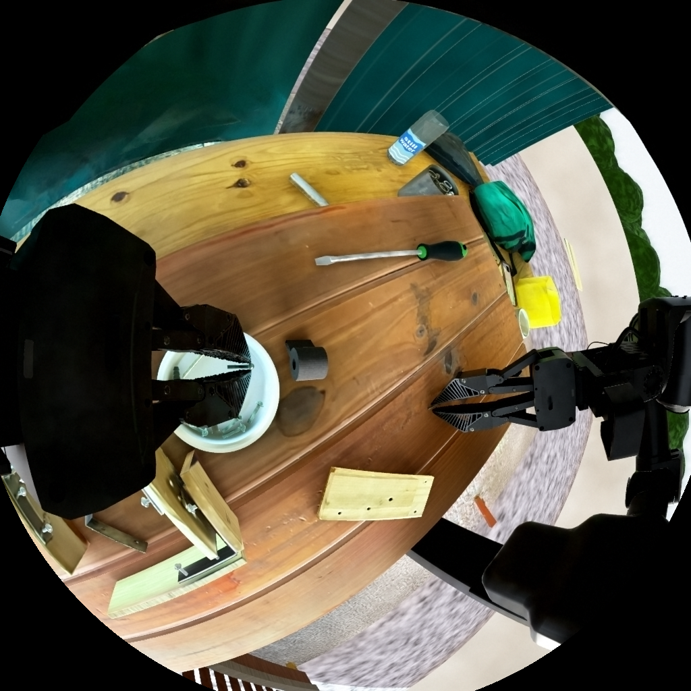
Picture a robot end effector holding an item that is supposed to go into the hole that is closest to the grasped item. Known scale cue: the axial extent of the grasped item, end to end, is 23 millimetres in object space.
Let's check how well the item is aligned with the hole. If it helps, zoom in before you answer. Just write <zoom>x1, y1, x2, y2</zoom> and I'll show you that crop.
<zoom>220, 310, 320, 410</zoom>
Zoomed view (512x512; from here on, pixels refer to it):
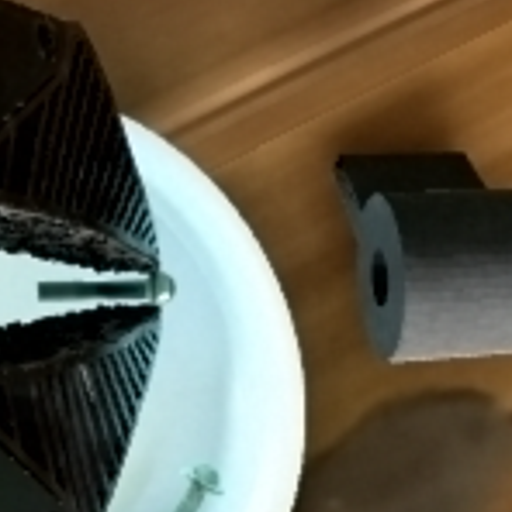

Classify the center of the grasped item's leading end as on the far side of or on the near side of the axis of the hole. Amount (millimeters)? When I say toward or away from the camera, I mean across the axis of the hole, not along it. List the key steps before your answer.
Leading end at (176, 287), hole at (379, 277)
Gap along the axis ≈ 31.7 mm
Pushed straight in, it lands at (365, 278)
Its miss has a component of 14.0 px to the far side
Scale that way ≈ 1.65 px/mm
Offset = 14.0 / 1.65 = 8.5 mm
=> 8.5 mm to the far side

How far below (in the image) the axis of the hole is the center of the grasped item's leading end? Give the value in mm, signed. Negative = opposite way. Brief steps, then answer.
Leading end at (176, 287), hole at (379, 277)
Gap along the axis ≈ 31.7 mm
Pushed straight in, it lands at (365, 278)
Its miss has a component of 0.5 px toward the bottom of the picture
Scale that way ≈ 6.13 px/mm
Offset = 0.5 / 6.13 = 0.1 mm
=> 0.1
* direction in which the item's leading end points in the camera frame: [0.97, -0.03, 0.26]
